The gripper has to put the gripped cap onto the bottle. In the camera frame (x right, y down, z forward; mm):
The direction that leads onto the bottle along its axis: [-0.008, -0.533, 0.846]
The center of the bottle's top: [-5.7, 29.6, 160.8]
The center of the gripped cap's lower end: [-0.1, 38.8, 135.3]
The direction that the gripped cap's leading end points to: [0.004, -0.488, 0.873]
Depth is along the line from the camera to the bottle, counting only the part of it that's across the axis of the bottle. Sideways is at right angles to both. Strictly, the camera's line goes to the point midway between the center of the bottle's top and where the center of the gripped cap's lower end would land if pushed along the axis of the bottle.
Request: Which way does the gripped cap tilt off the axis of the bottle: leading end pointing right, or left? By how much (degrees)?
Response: Right, 1°

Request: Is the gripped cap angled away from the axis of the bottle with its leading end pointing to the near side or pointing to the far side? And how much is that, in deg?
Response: Far side, 3°

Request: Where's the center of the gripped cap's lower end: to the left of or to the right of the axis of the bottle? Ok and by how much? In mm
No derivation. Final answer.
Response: Right, 5 mm

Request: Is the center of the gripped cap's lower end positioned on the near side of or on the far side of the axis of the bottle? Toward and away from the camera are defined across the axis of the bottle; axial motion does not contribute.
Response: Near side
